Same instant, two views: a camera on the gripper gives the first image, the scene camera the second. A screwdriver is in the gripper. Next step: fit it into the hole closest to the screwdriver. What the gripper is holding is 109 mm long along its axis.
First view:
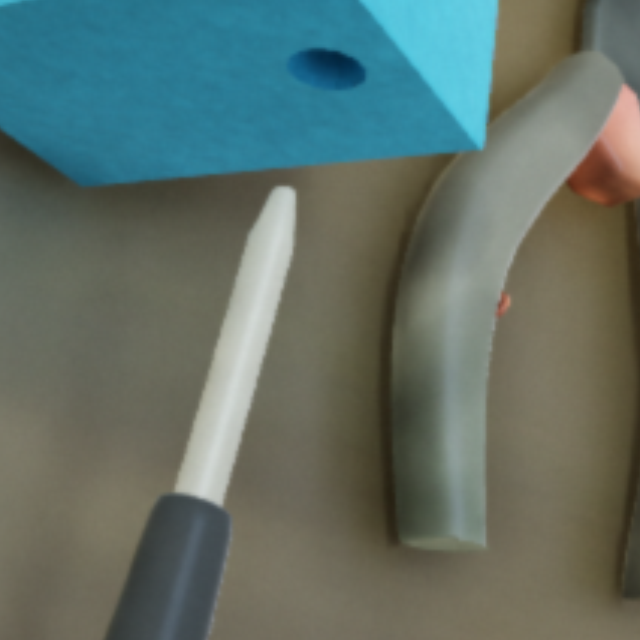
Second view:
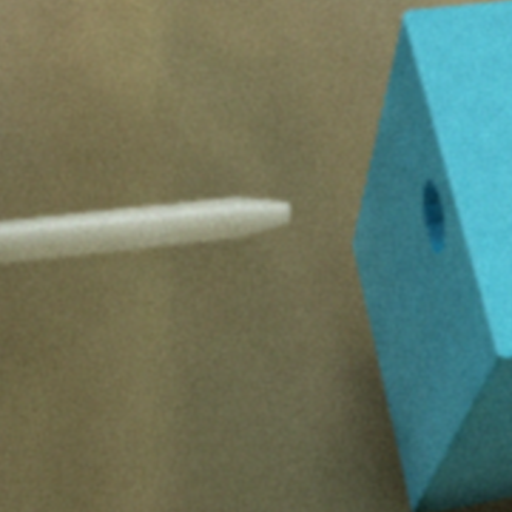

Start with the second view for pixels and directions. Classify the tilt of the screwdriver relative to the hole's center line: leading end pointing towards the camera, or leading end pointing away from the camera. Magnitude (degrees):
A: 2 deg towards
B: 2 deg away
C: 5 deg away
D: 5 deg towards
D

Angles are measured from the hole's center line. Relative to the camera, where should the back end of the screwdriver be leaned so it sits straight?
Toward the camera

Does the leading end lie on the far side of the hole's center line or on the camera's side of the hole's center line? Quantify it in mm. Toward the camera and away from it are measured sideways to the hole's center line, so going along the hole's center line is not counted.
far side, 1.8 mm

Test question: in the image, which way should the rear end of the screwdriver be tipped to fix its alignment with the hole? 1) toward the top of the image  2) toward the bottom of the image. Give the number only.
2

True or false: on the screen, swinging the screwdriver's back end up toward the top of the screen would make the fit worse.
True
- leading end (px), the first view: (285, 191)
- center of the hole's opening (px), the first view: (326, 69)
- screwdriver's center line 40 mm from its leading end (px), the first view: (180, 558)
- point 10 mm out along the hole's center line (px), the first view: (313, 147)
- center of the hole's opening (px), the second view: (433, 216)
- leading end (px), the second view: (289, 212)
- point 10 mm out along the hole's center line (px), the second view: (352, 228)
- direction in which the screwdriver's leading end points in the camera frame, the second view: [0.98, -0.09, 0.16]
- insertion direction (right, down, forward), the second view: [0.96, -0.11, 0.24]
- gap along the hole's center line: 16.9 mm
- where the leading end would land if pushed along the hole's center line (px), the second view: (426, 192)
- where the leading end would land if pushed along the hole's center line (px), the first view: (310, 54)
